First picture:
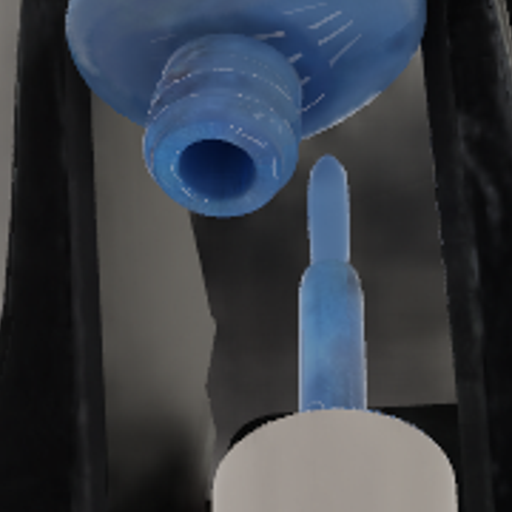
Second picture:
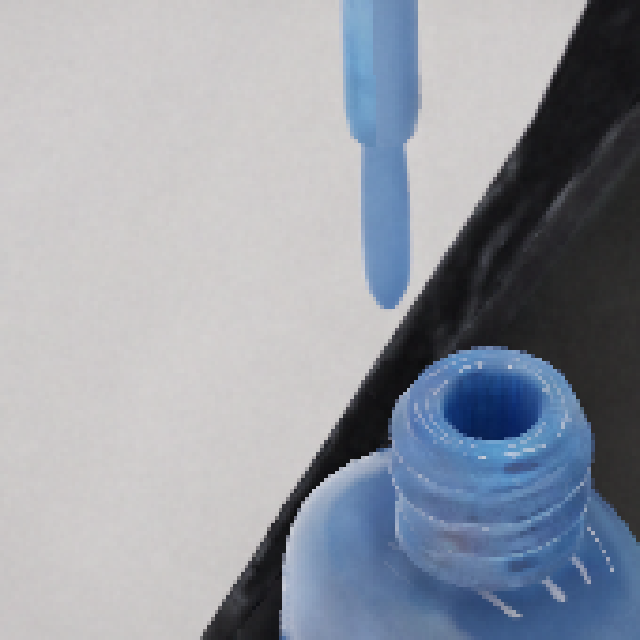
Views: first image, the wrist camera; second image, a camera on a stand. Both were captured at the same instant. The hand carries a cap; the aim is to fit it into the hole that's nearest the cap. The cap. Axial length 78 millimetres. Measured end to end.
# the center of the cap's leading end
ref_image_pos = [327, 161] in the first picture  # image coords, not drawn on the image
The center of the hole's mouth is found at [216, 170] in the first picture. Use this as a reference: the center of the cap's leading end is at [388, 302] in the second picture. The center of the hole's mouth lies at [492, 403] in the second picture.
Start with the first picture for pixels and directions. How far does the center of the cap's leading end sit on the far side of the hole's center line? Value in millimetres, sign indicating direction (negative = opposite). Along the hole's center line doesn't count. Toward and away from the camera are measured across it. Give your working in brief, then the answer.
The first picture: leading end at [327, 161], hole at [216, 170]
The second picture: leading end at [388, 302], hole at [492, 403]
Let g be the gap along the axis, d the offset away from the first picture's camera, and s the offset to the right in the first picture
s ≈ 8.7 mm
In the first picture it looks -2.2 mm out along the axis: 0.67 g + 0.74 d - 0.03 s = -2.2
In the second picture it looks -6.7 mm across the axis (right is positive): 0.96 d - 0.29 s = -6.7
Solving: g = 1.9 mm, d = -4.4 mm
Answer: -4.4
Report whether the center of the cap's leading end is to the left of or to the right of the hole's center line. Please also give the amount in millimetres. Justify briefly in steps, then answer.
Leading end at [327, 161], hole at [216, 170]
Gap along the axis ≈ 1.9 mm
Pushed straight in, it lands at [329, 146]
Its miss has a component of 108.2 px to the right
Scale that way ≈ 12.38 px/mm
Offset = 108.2 / 12.38 = 8.7 mm
Answer: 8.7 mm right
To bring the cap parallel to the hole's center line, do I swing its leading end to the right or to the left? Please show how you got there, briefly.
Leading end at [327, 161]
30 mm back along its center line: [333, 442]
If it were straight, that would be at [294, 441]
The difference has a component of 39.2 px to the right
At about 14.26 px/mm, that's 39.2 / 14.26 = 2.7 mm
Its back end leans asin(2.7 / 30) = 5° that way, so its leading end points to the left
Answer: Right
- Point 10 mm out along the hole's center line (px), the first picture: [201, 254]
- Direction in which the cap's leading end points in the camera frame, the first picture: [-0.06, -0.67, 0.74]
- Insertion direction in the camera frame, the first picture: [0.03, -0.66, 0.75]
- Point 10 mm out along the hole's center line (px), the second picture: [494, 284]
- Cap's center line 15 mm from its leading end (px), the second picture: [382, 109]
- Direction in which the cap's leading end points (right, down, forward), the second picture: [0.00, 0.77, 0.64]
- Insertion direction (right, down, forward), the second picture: [-0.03, 0.71, 0.70]
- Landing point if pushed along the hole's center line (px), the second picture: [388, 325]
